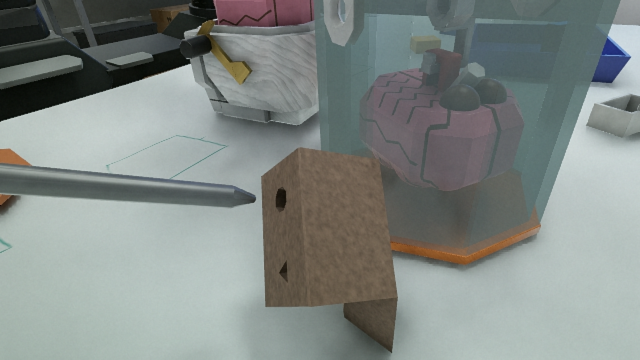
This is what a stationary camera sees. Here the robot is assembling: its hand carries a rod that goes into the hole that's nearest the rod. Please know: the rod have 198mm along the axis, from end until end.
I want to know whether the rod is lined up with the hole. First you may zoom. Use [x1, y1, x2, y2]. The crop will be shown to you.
[110, 100, 300, 290]
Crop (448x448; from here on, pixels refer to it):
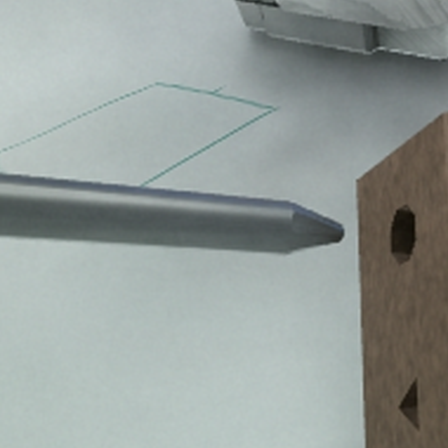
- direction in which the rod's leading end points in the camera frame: [0.86, 0.10, 0.50]
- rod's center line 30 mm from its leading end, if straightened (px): (63, 215)

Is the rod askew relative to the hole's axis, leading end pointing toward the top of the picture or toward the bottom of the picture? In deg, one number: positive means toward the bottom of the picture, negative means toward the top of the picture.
1
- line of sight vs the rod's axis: 70°
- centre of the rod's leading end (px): (342, 233)

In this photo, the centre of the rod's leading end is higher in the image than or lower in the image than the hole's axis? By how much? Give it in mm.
0 mm

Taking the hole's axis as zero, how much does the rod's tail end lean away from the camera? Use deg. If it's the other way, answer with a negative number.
1
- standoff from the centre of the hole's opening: 6 mm

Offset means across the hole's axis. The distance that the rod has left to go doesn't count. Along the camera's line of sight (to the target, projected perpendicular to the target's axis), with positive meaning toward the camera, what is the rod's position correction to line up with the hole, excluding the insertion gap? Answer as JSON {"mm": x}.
{"mm": 3}
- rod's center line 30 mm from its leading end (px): (63, 210)
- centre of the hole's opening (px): (402, 234)
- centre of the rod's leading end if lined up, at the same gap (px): (352, 231)
